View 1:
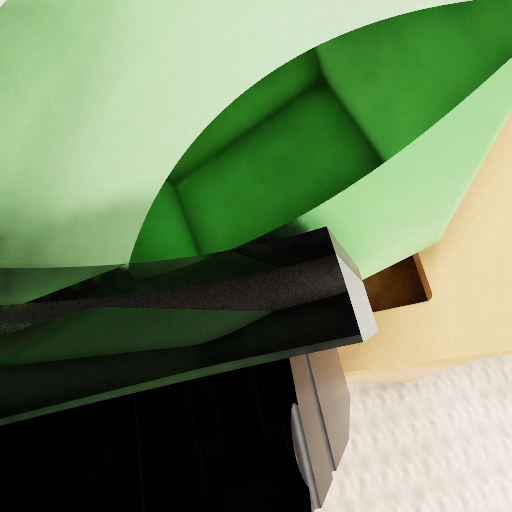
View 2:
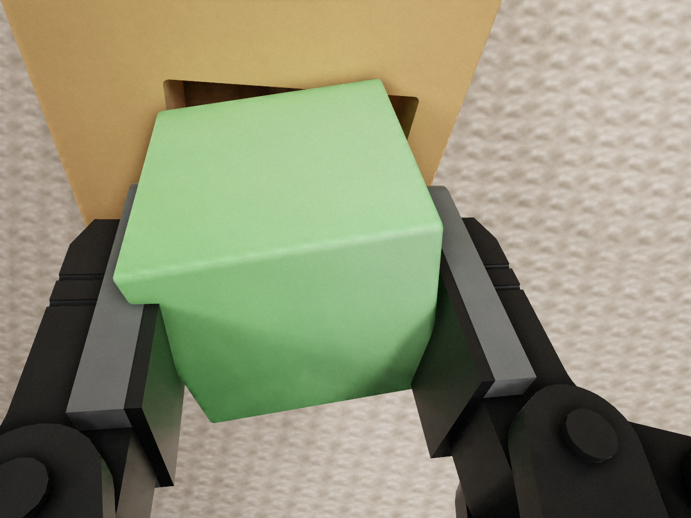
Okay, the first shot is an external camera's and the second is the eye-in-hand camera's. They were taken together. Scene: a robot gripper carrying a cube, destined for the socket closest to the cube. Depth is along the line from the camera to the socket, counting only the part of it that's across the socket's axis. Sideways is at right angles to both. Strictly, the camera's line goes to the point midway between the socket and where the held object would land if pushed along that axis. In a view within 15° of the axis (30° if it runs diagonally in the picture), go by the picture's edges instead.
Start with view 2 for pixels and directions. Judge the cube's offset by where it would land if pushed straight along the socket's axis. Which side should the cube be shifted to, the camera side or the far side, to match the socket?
The far side, 2.3 mm.
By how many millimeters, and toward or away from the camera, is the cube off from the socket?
2.3 mm toward the camera.
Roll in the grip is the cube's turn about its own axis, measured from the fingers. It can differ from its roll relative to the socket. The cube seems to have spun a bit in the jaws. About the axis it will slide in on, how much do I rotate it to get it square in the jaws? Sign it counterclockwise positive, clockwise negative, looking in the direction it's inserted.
-12°
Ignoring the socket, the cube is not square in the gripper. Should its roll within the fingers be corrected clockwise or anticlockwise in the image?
Clockwise
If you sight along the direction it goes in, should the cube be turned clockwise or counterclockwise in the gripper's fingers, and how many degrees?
Clockwise, 12 degrees
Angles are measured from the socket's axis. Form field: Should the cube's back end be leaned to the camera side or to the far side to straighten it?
The back end should be leaned 4° to the far side.
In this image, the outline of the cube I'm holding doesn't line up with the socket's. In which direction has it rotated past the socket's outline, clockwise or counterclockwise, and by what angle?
Counterclockwise, 13°.
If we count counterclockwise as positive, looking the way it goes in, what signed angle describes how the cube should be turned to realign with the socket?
-13°
